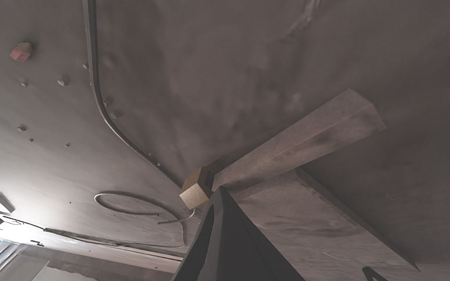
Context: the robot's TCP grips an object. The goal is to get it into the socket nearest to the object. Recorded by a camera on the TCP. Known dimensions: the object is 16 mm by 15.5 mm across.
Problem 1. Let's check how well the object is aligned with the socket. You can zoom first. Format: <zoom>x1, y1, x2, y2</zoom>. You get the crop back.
<zoom>170, 140, 270, 240</zoom>
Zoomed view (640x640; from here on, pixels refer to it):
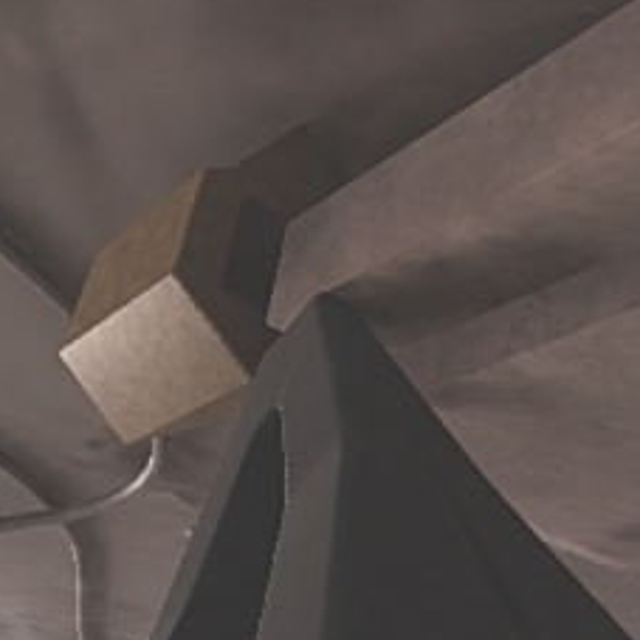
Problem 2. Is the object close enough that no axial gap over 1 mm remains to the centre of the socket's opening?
no
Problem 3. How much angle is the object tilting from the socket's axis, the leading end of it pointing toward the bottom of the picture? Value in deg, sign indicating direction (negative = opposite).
-1
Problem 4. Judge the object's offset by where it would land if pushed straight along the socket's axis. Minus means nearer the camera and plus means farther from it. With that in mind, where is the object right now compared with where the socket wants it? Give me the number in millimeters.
-4 mm
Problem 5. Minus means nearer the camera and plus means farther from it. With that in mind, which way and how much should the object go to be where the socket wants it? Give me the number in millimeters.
+4 mm
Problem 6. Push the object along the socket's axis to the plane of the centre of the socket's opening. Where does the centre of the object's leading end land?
(282, 316)
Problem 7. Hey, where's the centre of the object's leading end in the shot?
(322, 294)
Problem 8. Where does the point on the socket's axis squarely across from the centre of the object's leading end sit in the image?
(315, 238)
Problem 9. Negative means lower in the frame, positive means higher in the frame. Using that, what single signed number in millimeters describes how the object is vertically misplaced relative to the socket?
-7 mm
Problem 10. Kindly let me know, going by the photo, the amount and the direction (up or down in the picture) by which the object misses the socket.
Down, 7 mm
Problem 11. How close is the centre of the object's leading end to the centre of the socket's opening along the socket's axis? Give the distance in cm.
1.0 cm
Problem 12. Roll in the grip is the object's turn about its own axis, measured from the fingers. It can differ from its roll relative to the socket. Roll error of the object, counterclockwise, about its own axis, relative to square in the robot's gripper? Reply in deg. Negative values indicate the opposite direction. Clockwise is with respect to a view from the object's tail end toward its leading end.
1
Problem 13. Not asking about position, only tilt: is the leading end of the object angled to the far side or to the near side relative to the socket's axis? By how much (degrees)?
far side, 2°
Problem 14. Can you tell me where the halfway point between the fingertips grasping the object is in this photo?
(305, 326)
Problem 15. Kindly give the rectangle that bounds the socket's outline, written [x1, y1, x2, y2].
[219, 193, 327, 333]
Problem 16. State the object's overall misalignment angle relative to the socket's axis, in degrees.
2°
